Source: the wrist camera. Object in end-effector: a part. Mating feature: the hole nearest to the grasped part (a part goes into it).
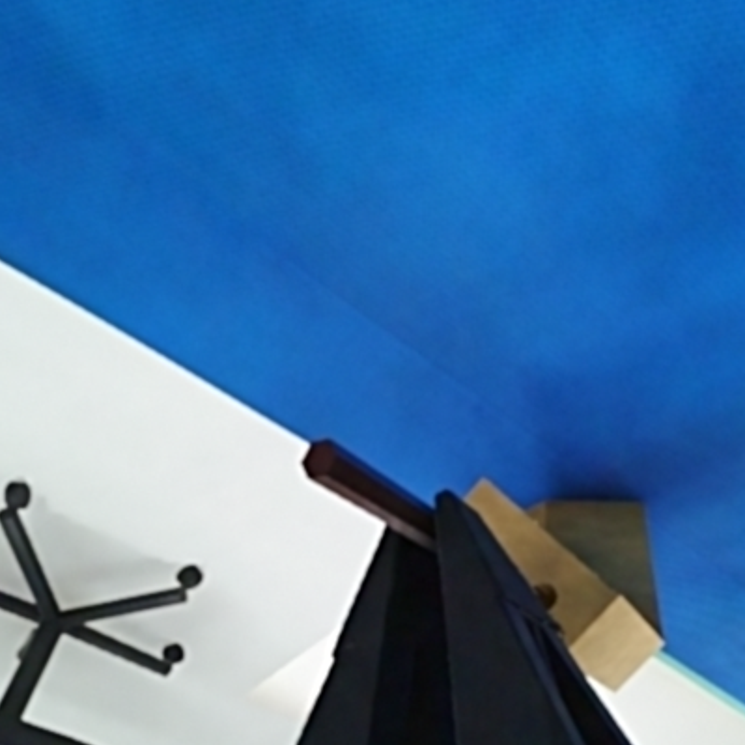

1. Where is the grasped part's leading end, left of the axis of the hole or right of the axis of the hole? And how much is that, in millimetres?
Left, 0.4 mm

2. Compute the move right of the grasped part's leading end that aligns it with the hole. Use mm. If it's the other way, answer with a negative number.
0.4

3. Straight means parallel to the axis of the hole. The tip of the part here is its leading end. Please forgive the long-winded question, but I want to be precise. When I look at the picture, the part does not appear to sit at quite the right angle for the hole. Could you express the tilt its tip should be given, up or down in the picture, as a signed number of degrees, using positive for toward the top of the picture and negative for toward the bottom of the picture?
-2°

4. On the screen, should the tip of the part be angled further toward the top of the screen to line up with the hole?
No

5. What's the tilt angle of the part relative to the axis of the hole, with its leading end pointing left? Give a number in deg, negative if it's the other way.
-2

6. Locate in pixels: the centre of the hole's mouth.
(542, 597)

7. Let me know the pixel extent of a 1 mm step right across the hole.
3.7

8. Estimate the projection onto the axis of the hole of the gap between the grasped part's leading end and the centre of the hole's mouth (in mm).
2.8 mm

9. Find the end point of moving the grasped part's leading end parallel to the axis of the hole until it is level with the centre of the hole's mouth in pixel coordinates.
(541, 597)

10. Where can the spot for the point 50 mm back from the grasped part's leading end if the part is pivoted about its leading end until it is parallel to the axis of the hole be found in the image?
(452, 527)
